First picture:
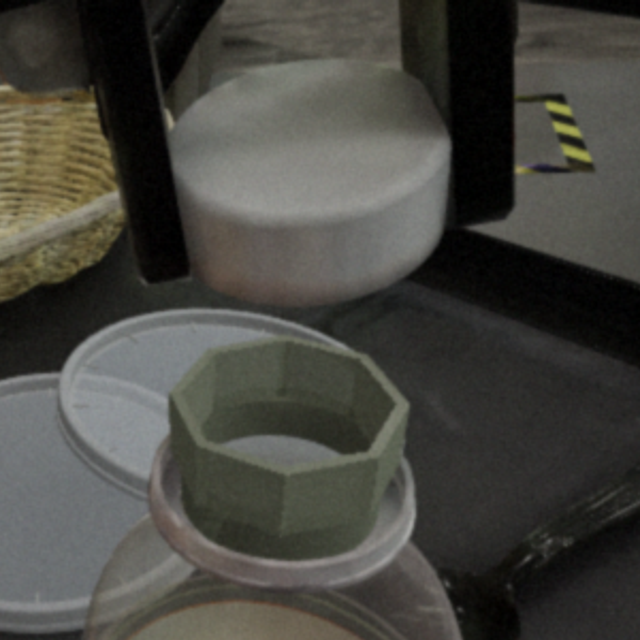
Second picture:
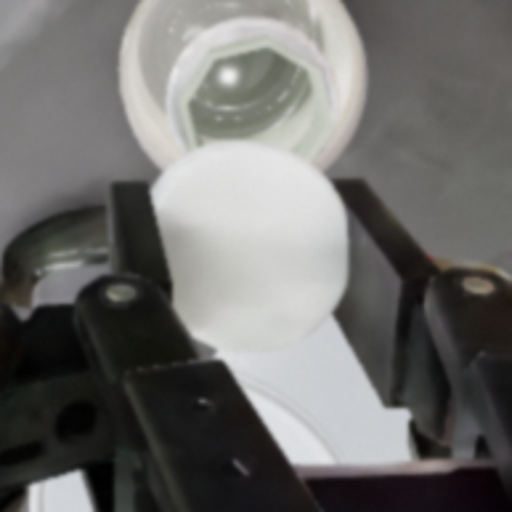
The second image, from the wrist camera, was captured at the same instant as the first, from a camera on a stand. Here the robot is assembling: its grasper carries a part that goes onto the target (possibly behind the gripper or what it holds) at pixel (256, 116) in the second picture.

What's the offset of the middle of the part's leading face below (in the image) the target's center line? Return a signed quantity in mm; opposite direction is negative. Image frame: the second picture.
+19

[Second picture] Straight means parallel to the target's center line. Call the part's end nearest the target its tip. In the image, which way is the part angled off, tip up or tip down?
Tip down

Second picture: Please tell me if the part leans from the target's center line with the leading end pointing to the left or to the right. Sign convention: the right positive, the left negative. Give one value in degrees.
-7

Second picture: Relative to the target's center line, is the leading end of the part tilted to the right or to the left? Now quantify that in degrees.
7° left

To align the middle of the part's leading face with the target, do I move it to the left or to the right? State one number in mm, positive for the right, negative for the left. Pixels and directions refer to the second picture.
+4

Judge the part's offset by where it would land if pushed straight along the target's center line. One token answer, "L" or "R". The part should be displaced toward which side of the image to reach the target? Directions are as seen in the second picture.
R
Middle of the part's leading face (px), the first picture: x=303, y=218
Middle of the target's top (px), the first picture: x=285, y=397
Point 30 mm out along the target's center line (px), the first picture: x=301, y=180
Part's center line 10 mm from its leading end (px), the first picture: x=301, y=156
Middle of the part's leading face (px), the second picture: x=235, y=238
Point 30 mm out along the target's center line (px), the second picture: x=269, y=147
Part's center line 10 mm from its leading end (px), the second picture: x=245, y=244
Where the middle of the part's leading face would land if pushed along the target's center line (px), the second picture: x=231, y=215
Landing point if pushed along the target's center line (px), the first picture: x=295, y=313
